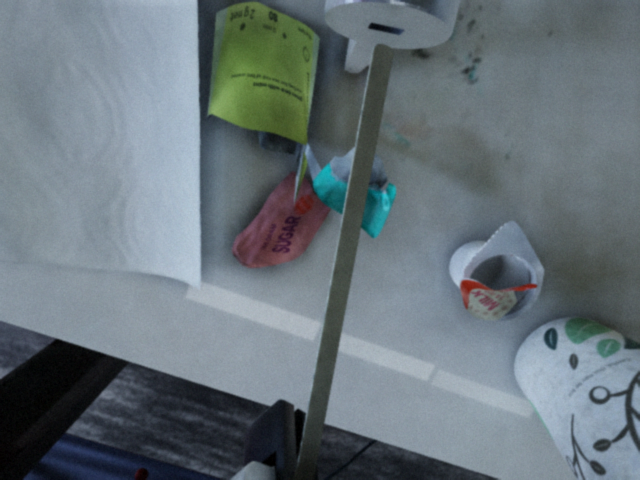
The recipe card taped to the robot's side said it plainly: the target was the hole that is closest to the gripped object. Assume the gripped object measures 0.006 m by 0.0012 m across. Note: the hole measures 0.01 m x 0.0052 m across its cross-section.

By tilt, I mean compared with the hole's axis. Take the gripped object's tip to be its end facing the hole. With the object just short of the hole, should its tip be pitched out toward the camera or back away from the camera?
Out toward the camera

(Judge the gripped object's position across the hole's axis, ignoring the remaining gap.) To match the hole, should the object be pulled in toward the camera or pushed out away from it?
Pushed out
